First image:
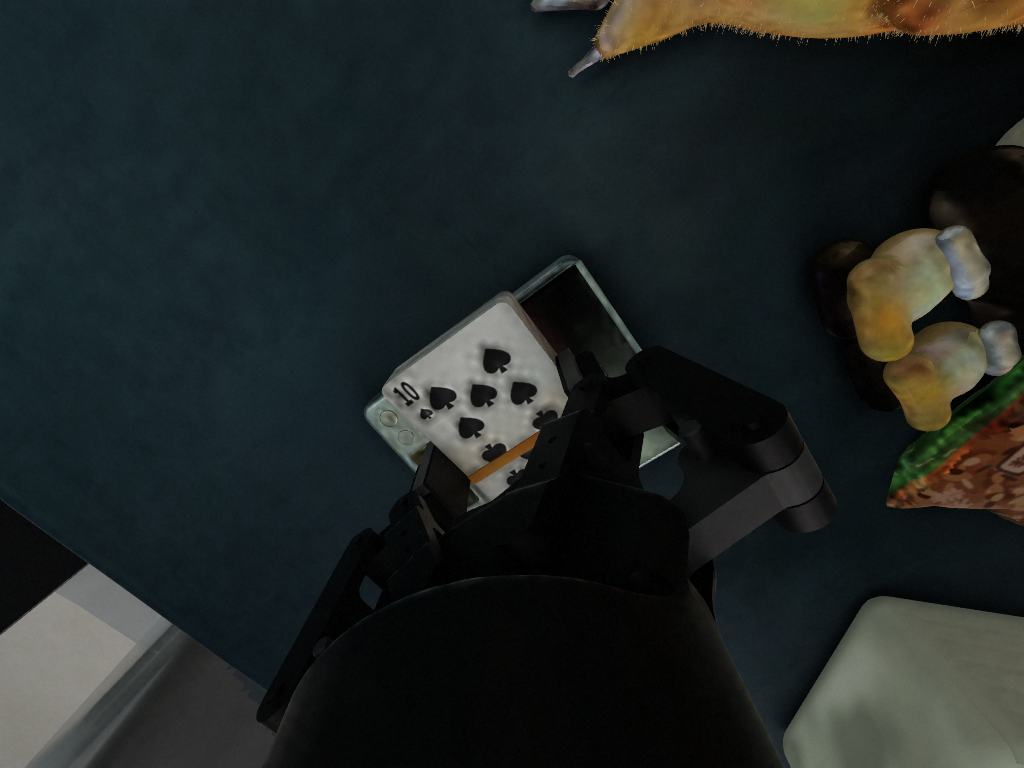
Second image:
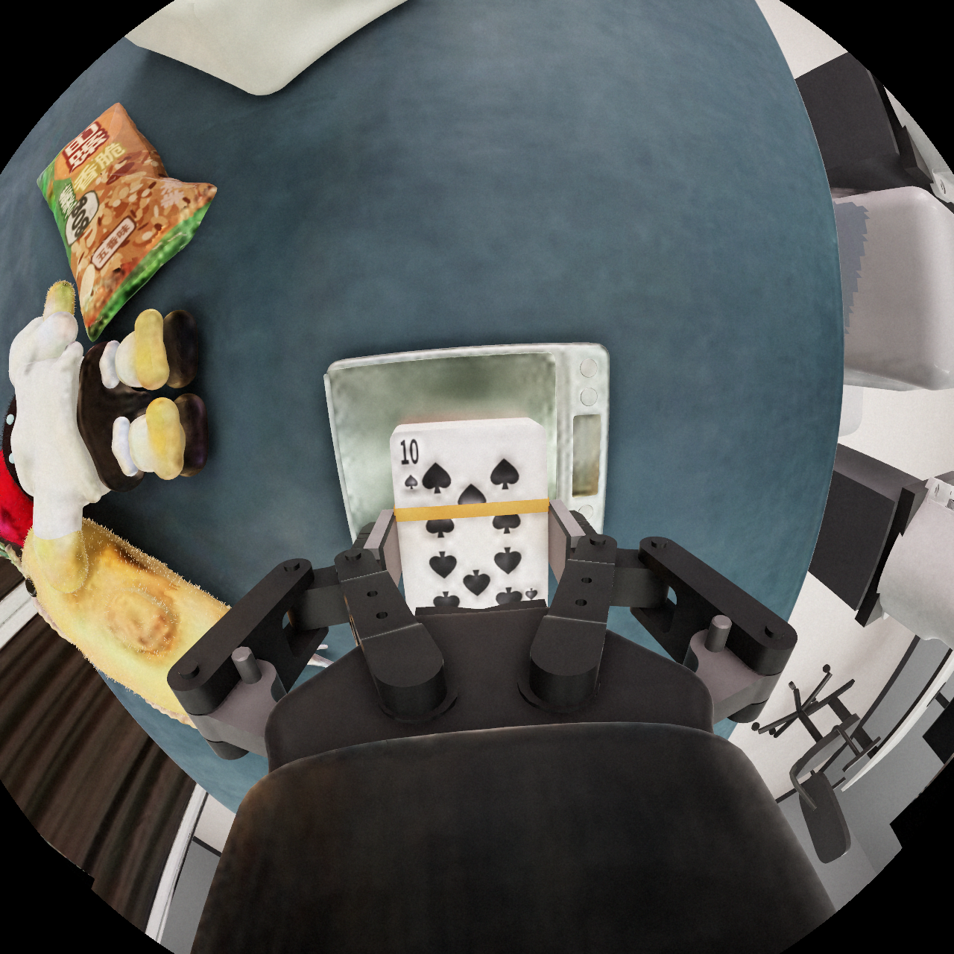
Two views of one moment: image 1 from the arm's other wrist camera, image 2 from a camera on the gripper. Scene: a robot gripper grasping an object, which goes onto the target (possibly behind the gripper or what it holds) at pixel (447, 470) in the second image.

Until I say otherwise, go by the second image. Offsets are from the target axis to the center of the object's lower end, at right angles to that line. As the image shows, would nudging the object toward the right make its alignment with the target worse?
Yes
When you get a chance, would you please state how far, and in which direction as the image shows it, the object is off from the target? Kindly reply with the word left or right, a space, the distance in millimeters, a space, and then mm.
right 8.4 mm
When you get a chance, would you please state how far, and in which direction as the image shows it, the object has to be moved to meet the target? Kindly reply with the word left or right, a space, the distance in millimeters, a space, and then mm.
left 8.4 mm
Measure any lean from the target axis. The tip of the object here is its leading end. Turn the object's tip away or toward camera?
toward
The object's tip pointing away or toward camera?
away
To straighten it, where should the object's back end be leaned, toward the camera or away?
It should be leaned away from the camera.
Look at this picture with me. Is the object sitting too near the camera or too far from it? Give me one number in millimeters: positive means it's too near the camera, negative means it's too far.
-18.3 mm
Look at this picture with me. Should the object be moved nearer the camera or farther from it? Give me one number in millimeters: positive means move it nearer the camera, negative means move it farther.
+18.3 mm
